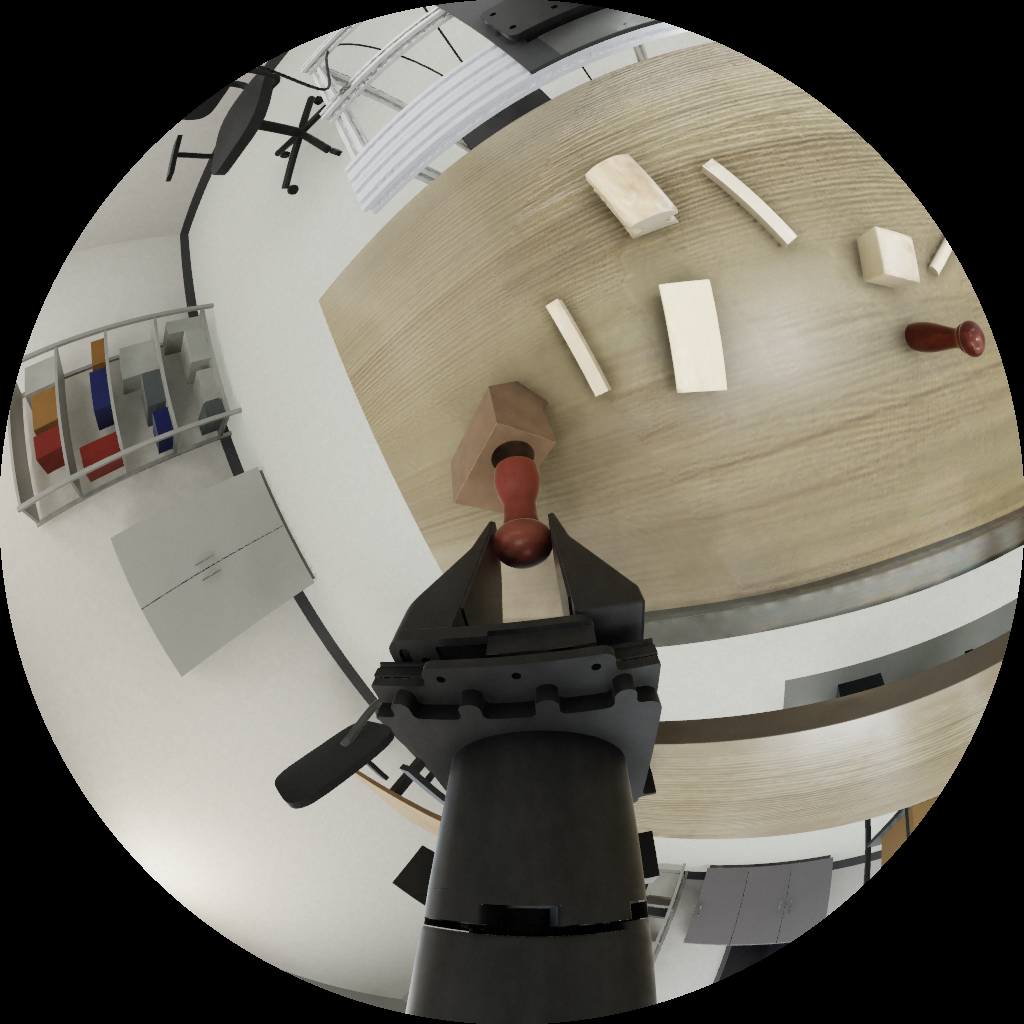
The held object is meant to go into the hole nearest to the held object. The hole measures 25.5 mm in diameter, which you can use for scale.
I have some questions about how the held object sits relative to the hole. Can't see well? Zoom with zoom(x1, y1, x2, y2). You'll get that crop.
zoom(450, 370, 670, 590)
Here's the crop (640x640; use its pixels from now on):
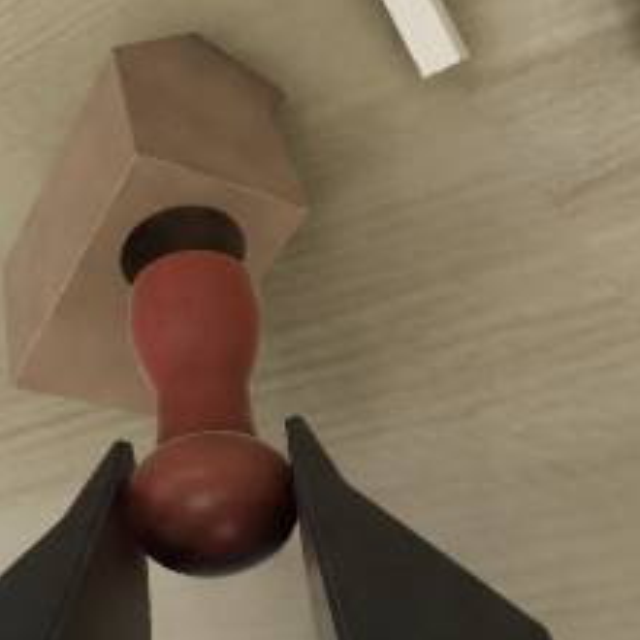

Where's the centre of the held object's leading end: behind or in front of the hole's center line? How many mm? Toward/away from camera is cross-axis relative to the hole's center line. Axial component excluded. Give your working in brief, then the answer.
Leading end at (193, 296), hole at (183, 255)
Gap along the axis ≈ 15.9 mm
Pushed straight in, it lands at (179, 242)
Its miss has a component of 13.8 px toward the viewer
Scale that way ≈ 3.77 px/mm
Offset = 13.8 / 3.77 = 3.7 mm
So: In front, 3.7 mm

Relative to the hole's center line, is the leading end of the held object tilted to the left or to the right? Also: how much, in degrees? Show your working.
Leading end at (193, 296)
50 mm back along its center line: (213, 520)
If it were straight, that would be at (246, 514)
The difference has a component of 33.3 px to the left
At about 6.43 px/mm, that's 33.3 / 6.43 = 5.2 mm
Its rear end leans asin(5.2 / 50) = 6° that way, so its leading end points to the right
So: Right, 6 degrees
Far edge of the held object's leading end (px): (203, 339)
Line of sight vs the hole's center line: 42 degrees
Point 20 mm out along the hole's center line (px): (200, 324)
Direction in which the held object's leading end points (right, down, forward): [-0.06, -0.77, 0.63]
